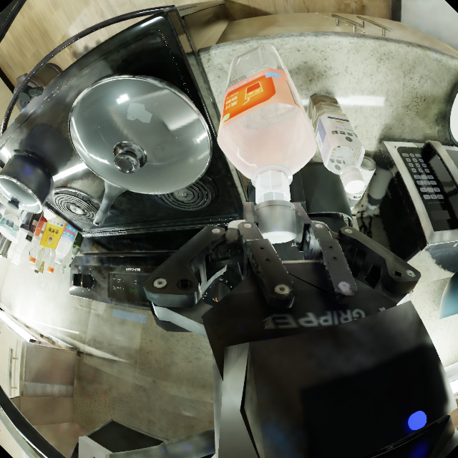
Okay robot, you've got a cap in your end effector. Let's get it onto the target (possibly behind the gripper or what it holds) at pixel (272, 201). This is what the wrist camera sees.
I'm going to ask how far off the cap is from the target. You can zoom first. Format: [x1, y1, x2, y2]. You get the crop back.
[240, 160, 340, 260]
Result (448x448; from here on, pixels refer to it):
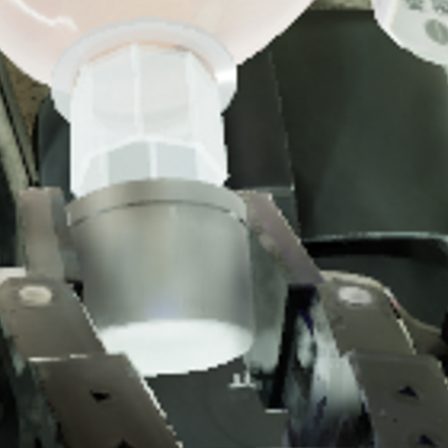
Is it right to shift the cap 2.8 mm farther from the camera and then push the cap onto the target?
Not yet. That move goes the wrong way. Tilt the cap's back end 10 deg closer to the camera, pivoting on its leading end. Shift the cap 2.8 mm closer to the camera. Then push it straight on.
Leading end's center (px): [151, 216]
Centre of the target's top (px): [147, 183]
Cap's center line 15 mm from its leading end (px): [158, 301]
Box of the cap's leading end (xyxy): [57, 173, 245, 253]
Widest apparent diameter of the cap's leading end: 188 px
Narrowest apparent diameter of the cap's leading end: 79 px
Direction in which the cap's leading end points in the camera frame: [0.00, -0.94, 0.34]
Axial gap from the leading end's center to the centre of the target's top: 4.8 mm
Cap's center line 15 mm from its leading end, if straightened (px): [155, 295]
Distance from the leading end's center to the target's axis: 2.8 mm
